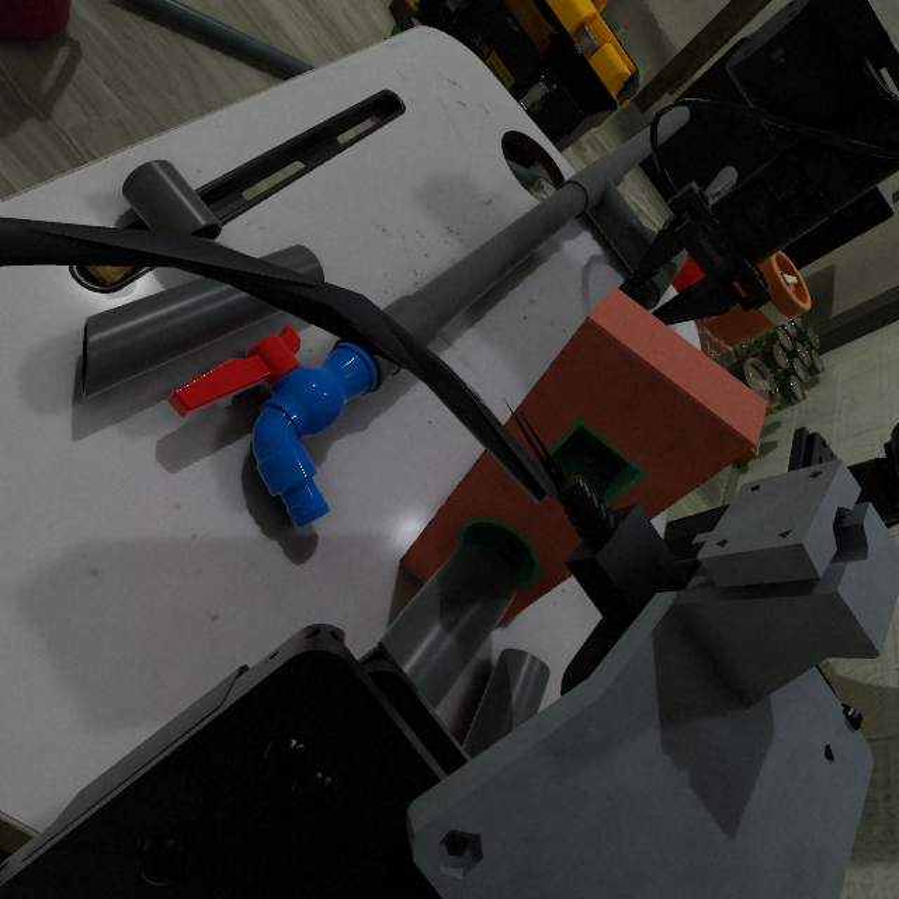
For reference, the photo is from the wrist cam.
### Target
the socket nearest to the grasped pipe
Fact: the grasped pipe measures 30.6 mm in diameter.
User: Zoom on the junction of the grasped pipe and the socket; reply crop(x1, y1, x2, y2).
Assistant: crop(320, 510, 590, 780)
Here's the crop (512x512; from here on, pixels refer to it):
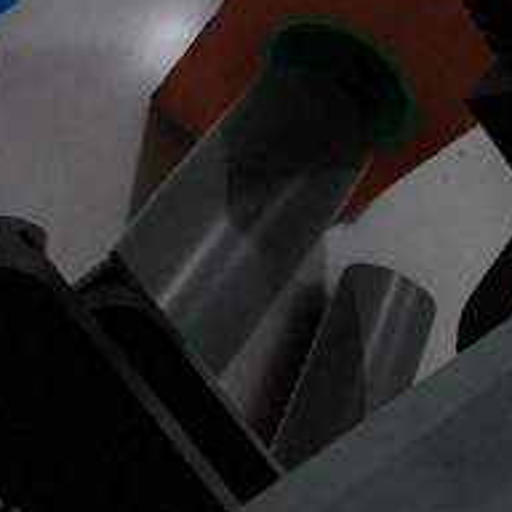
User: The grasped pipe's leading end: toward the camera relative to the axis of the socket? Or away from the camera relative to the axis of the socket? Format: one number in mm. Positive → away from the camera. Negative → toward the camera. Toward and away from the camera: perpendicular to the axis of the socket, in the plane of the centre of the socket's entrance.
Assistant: 5.9
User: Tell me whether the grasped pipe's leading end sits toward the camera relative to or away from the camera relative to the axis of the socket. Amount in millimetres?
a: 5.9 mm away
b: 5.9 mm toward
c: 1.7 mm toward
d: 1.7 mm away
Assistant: a
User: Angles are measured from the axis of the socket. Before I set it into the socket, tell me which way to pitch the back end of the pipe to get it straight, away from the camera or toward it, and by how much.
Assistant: Away from the camera by 6°
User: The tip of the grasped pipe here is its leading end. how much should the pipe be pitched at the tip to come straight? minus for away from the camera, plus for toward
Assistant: +6°
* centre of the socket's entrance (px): (337, 82)
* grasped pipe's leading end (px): (311, 122)
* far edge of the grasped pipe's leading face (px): (287, 158)
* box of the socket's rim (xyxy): [272, 23, 407, 138]
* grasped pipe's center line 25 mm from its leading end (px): (250, 201)
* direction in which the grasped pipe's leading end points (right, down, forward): [0.52, -0.46, 0.72]
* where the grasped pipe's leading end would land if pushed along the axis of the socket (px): (329, 96)
